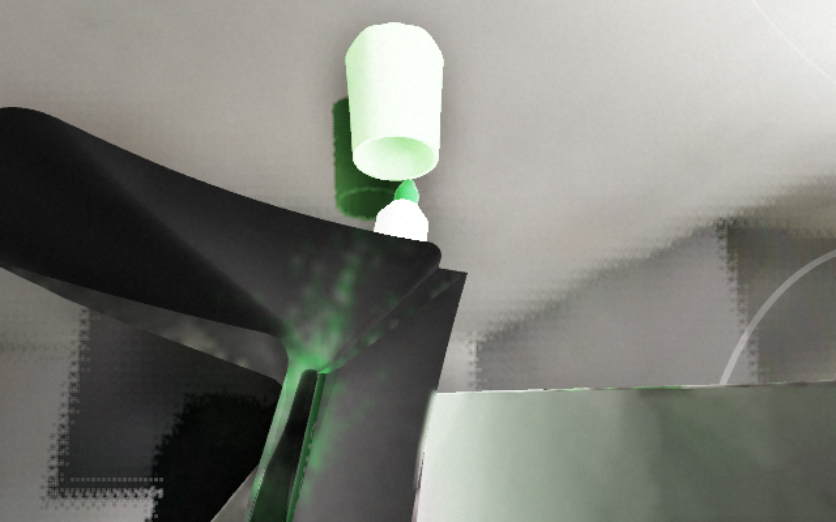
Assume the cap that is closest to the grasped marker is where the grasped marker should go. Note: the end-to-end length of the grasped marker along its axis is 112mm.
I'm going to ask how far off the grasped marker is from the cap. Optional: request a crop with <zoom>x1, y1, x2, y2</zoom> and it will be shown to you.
<zoom>300, 70, 490, 260</zoom>
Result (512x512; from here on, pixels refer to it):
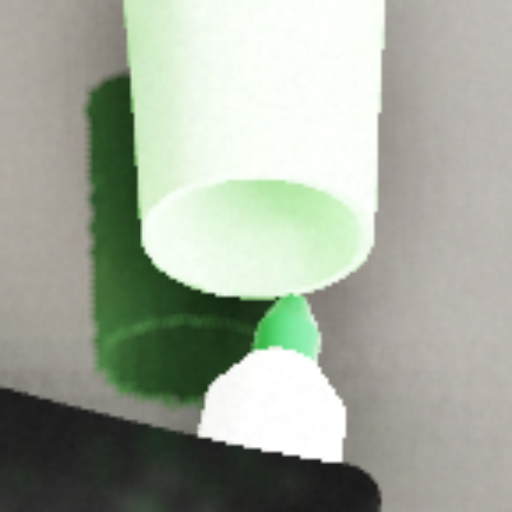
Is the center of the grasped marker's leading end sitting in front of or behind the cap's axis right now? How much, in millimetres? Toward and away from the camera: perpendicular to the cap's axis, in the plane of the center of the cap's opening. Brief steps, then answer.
Leading end at (294, 299), cap at (258, 239)
Gap along the axis ≈ 2.7 mm
Pushed straight in, it lands at (293, 265)
Its miss has a component of 25.7 px away from the viewer
Scale that way ≈ 7.85 px/mm
Offset = 25.7 / 7.85 = 3.3 mm
So: 3.3 mm behind
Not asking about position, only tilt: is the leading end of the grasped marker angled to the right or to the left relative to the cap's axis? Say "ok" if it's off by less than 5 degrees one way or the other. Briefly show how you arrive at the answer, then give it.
Leading end at (294, 299)
10 mm back along its center line: (273, 421)
If it were straight, that would be at (297, 431)
The difference has a component of 23.4 px to the left
At about 15.16 px/mm, that's 23.4 / 15.16 = 1.5 mm
Its rear end leans asin(1.5 / 10) = 9° that way, so its leading end points to the right
So: Right
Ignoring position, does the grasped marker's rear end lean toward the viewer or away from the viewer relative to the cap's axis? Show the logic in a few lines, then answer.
If it were straight, the grasped marker would be seen about 60° from end-on
It's seen about 53° from end-on
Its rear end leans 60 - 53 = 7° toward the viewer, so its leading end points away from the viewer
So: Toward
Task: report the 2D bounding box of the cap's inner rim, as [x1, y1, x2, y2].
[152, 178, 362, 293]
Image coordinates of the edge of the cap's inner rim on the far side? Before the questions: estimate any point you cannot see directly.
(260, 293)
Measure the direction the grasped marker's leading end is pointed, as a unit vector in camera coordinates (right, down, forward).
[0.13, -0.87, 0.47]
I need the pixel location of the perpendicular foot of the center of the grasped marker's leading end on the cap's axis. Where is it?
(258, 275)
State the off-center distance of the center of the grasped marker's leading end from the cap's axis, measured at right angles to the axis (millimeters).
4.0
